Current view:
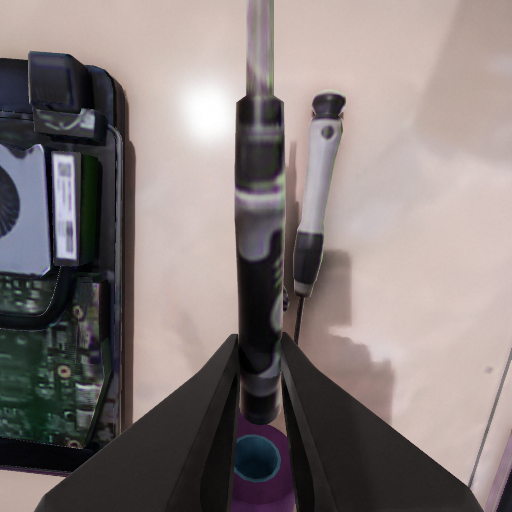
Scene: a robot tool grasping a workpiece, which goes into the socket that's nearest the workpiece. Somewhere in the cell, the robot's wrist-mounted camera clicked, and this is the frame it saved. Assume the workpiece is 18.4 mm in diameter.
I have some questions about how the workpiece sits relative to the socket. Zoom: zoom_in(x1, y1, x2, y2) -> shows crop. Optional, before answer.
zoom_in(170, 212, 470, 512)
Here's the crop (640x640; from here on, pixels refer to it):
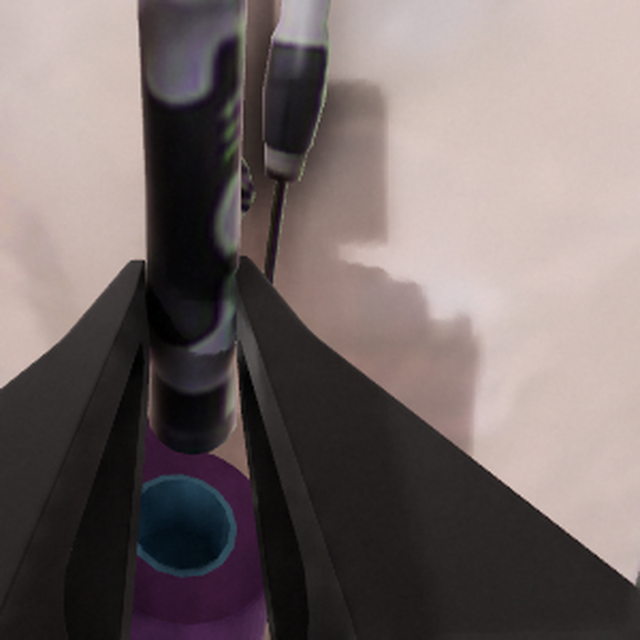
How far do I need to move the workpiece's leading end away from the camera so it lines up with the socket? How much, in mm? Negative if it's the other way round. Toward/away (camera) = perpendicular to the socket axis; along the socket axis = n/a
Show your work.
Leading end at (193, 414), socket at (180, 521)
Gap along the axis ≈ 16.9 mm
Pushed straight in, it lands at (183, 483)
Its miss has a component of 37.2 px away from the camera
Scale that way ≈ 4.2 px/mm
Offset = 37.2 / 4.2 = 8.9 mm
Answer: -8.9
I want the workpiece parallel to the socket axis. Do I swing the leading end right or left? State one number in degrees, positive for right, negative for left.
-5
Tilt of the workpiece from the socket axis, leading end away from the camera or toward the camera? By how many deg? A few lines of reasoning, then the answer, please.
If it were straight, the workpiece would be seen about 51° from end-on
It's seen about 34° from end-on
Its back end leans 51 - 34 = 17° toward the camera, so its leading end points away from the camera
Answer: away, 17°
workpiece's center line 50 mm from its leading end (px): (192, 224)
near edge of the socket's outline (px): (174, 569)
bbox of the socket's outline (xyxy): [132, 479, 229, 569]
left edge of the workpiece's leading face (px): (149, 409)
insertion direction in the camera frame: [-0.11, 0.98, 0.19]
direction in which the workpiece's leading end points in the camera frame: [0.01, 0.89, 0.45]
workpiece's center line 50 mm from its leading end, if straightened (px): (223, 187)
